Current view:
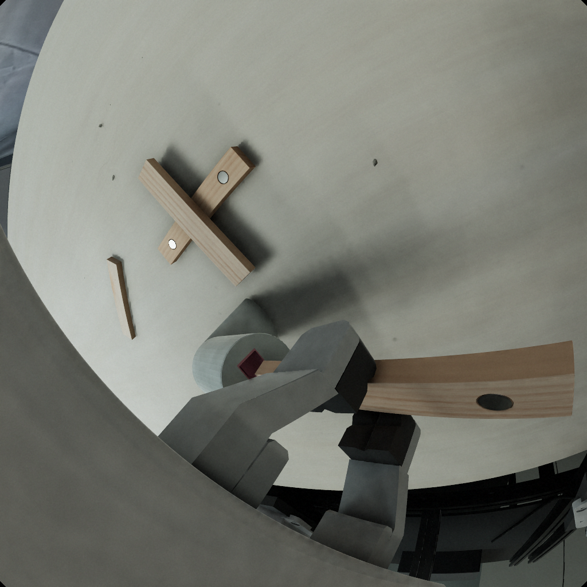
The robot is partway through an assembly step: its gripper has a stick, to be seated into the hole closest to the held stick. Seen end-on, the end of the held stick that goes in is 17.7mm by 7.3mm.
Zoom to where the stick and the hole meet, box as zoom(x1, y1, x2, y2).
zoom(210, 330, 320, 440)
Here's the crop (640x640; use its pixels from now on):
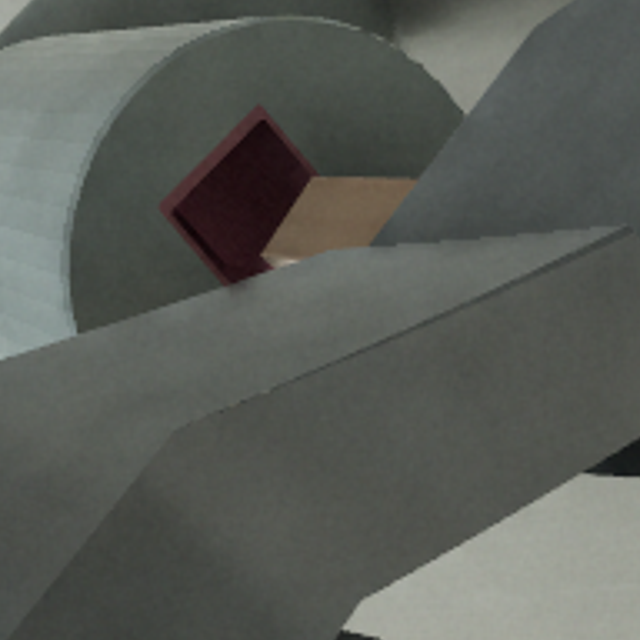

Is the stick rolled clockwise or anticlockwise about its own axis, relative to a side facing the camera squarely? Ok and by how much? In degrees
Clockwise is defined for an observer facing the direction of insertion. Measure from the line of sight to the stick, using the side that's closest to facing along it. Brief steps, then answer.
Across its leading end, its midline runs from (343, 324) to (393, 245)
Square to the camera, that would run from (363, 332) to (374, 236)
So it's rolled about 29° clockwise
Final answer: 29° clockwise

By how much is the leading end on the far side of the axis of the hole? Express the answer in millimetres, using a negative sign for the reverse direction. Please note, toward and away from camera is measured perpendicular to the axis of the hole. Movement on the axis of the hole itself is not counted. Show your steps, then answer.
Leading end at (368, 284), hole at (301, 263)
Gap along the axis ≈ 7.8 mm
Pushed straight in, it lands at (319, 275)
Its miss has a component of 20.2 px further from the camera
Scale that way ≈ 11.45 px/mm
Offset = 20.2 / 11.45 = 1.8 mm
Final answer: +1.8

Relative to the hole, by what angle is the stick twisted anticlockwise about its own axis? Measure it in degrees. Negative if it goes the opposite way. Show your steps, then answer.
Across its leading end, its midline runs from (343, 324) to (393, 245)
Matched to the hole, that would run from (338, 319) to (398, 250)
So it's rolled about 9° anticlockwise
Final answer: +9

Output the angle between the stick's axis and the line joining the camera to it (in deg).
31

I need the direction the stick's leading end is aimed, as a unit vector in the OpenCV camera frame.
[-0.58, 0.19, 0.79]

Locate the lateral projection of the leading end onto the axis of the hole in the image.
(349, 272)
